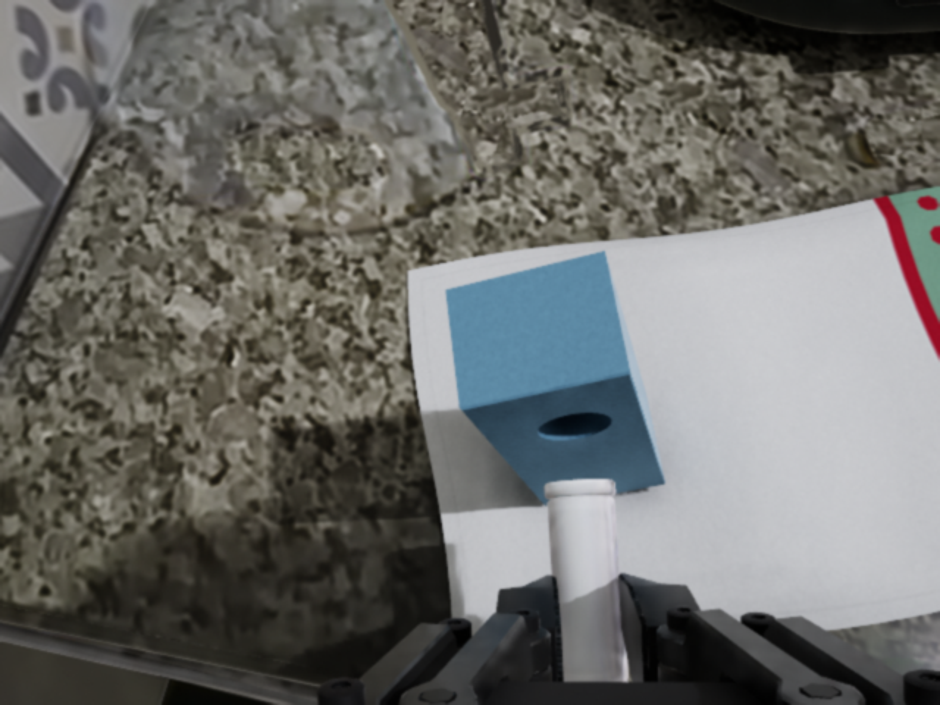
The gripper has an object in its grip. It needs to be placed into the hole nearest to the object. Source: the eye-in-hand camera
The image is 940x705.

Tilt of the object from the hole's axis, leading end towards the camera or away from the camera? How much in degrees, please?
11° towards

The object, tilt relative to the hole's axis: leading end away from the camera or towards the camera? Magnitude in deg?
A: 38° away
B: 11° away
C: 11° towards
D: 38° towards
C

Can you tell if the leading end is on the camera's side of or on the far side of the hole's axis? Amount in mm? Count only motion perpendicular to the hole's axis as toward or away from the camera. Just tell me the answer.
6.1 mm to the far side

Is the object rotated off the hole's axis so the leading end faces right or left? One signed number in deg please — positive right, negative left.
6

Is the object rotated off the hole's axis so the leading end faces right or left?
right

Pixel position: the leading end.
(579, 482)

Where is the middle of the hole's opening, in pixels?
(574, 427)

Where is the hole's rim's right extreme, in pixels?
(611, 420)

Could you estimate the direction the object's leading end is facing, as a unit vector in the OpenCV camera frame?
[-0.04, -0.97, 0.23]

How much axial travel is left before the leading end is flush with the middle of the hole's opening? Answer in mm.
13.0 mm

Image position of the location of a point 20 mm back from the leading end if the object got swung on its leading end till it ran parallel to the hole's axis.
(592, 559)

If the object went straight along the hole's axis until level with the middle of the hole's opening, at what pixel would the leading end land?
(571, 435)

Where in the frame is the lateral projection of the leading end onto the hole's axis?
(582, 474)
